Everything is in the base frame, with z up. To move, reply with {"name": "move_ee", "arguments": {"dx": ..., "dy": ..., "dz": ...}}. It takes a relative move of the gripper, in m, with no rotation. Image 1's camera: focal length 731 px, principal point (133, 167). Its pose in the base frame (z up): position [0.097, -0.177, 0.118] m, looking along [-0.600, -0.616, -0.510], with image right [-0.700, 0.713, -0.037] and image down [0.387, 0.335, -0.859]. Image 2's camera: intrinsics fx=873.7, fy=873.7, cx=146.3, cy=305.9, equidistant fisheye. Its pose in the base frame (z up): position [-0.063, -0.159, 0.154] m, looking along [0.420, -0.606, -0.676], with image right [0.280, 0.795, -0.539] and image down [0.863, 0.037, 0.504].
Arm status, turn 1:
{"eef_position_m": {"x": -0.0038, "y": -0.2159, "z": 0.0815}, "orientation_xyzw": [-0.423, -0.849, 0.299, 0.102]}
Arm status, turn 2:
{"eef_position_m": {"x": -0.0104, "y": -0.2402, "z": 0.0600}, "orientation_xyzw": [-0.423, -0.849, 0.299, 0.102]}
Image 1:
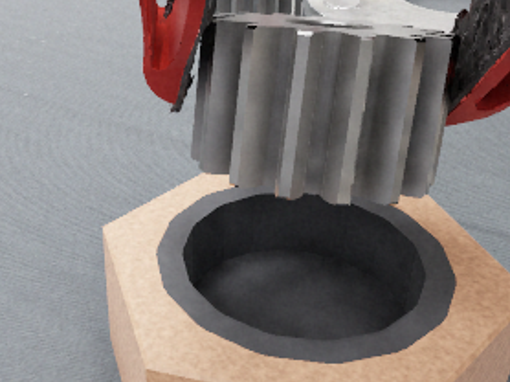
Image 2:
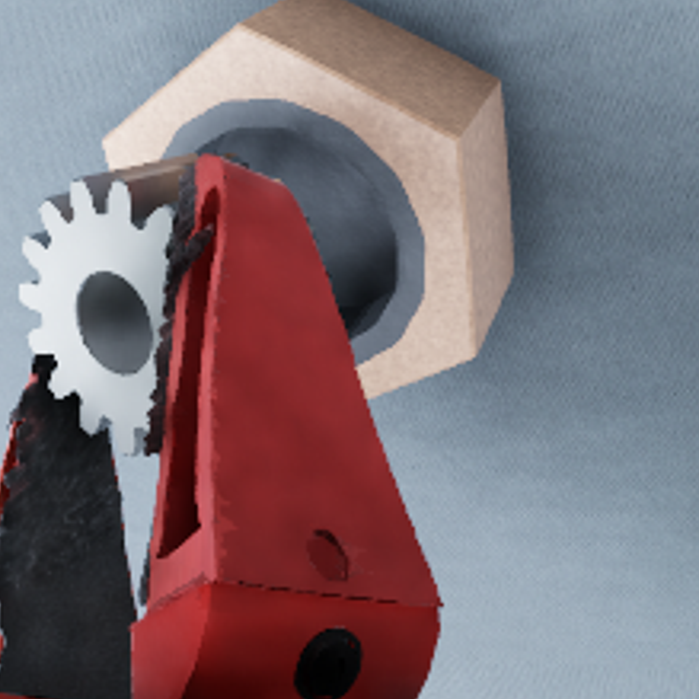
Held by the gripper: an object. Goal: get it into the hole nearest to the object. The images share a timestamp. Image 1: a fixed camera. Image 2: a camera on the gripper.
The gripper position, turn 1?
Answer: {"x": -0.0038, "y": -0.2159, "z": 0.0815}
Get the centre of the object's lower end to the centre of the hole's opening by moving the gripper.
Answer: {"name": "move_ee", "arguments": {"dx": 0.0023, "dy": 0.0016, "dz": -0.0178}}
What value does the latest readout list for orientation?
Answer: [-0.423, -0.849, 0.299, 0.102]
